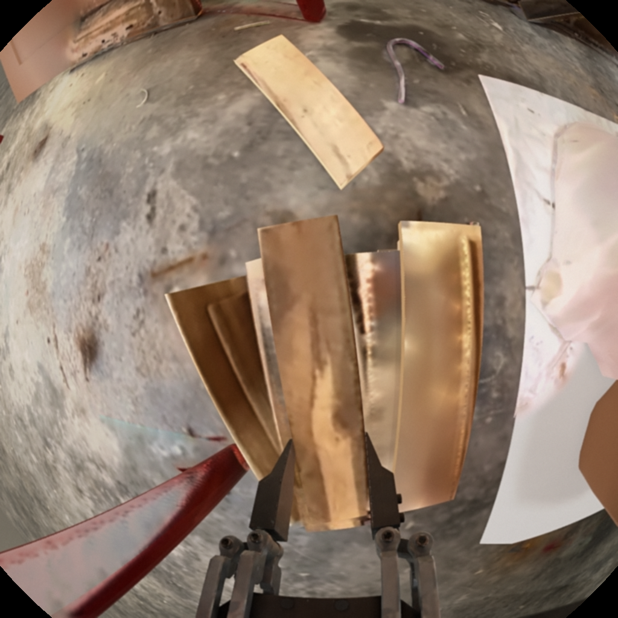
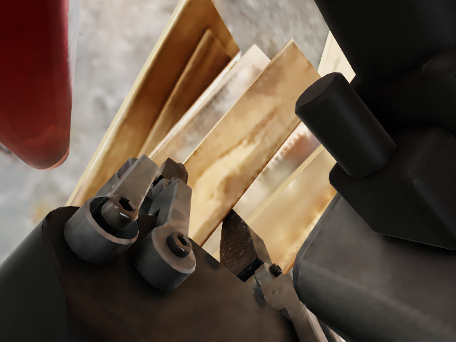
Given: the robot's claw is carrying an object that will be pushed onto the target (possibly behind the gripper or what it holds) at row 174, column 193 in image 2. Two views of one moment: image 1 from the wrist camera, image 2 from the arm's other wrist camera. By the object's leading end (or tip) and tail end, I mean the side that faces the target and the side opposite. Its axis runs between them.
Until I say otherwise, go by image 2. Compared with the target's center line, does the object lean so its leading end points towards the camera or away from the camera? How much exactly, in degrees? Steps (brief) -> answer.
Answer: Leading end at (230, 158)
10 mm back along its center line: (237, 157)
If it were straight, that would be at (236, 158)
The difference has a component of 0.3 px away from the camera
At about 1.47 px/mm, that's 0.3 / 1.47 = 0.2 mm
Its tail end leans asin(0.2 / 10) = 1° that way, so its leading end points towards the camera
Answer: 1° towards

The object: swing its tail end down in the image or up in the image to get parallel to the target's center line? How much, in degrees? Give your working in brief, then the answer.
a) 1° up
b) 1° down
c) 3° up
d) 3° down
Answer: Leading end at (230, 158)
10 mm back along its center line: (237, 157)
If it were straight, that would be at (236, 158)
The difference has a component of 0.4 px up in the image
At about 1.61 px/mm, that's 0.4 / 1.61 = 0.2 mm
Its tail end leans asin(0.2 / 10) = 1° that way, so its leading end points down in the image
Answer: b

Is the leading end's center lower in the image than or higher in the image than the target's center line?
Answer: higher

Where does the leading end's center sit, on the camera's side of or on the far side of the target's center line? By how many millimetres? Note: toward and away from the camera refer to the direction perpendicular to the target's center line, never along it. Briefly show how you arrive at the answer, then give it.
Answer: Image 2: leading end at (230, 158), target at (193, 174)
Image 1: leading end at (325, 389), target at (316, 418)
Let g be the gap along the axis, d the offset away from image 2's camera, and s the offset downward in image 2
s ≈ -8.1 mm
In image 2 it looks 23.9 mm out along the axis: 0.26 g + 0.96 d + 0.08 s = 23.9
In image 1 it looks -16.7 mm out along the axis: 0.43 g - 0.84 d + 0.32 s = -16.7
Solving: g = 11.2 mm, d = 22.5 mm
Answer: 22.5 mm to the far side

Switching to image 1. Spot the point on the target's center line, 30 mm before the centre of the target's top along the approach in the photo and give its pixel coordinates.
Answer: (309, 441)

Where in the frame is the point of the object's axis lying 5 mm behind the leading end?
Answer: (324, 392)

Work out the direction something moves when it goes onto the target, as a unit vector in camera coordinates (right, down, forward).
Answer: [0.15, -0.04, 0.99]

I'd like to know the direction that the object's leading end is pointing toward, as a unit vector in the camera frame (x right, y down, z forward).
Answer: [0.16, -0.01, 0.99]

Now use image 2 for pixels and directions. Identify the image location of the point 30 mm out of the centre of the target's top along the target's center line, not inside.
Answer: (207, 174)

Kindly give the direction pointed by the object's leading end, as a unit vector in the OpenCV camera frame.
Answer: [-0.39, 0.04, 0.92]

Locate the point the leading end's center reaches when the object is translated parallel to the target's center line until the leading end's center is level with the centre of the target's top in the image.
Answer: (224, 159)

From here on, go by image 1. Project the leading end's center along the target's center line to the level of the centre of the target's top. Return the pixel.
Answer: (327, 383)

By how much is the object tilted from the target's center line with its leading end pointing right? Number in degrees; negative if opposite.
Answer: 1
